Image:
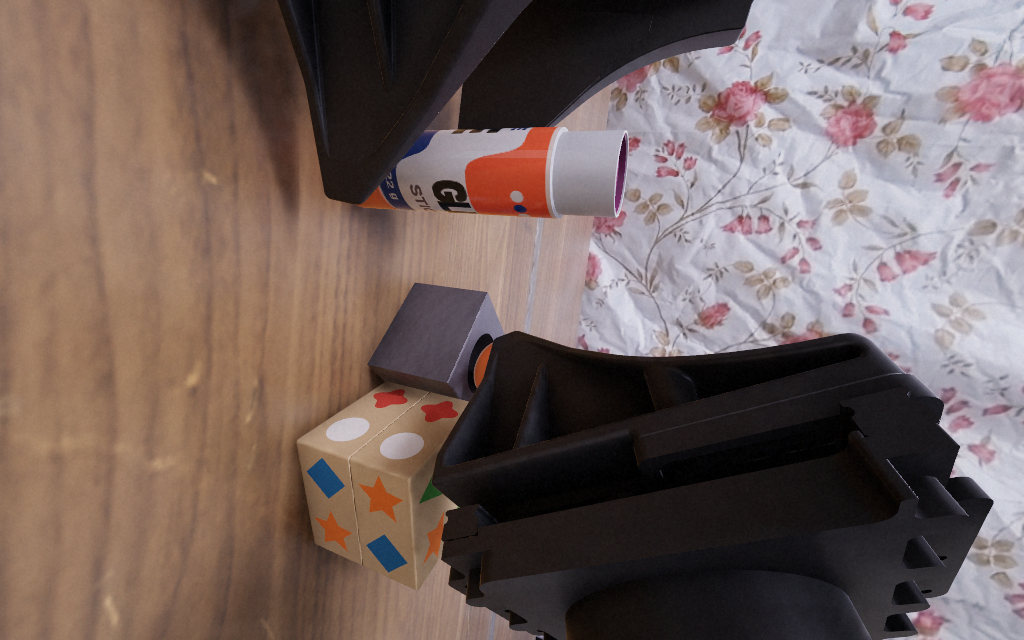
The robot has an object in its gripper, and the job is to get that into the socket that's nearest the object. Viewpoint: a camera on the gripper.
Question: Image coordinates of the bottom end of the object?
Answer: (497, 368)

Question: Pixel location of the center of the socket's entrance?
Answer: (482, 363)

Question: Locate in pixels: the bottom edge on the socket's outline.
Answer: (475, 394)

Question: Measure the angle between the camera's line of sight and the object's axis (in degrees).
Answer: 42

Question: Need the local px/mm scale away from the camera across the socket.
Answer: 0.8

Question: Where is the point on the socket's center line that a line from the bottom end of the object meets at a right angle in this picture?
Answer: (498, 366)

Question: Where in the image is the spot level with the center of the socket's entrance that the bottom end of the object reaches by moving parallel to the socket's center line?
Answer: (481, 365)

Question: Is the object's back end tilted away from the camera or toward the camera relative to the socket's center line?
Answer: toward

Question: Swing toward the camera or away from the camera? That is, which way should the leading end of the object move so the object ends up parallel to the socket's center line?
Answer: toward

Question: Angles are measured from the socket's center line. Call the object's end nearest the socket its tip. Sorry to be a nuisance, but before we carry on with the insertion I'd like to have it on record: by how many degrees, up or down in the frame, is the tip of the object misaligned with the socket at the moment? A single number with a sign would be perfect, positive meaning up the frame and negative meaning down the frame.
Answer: +8°
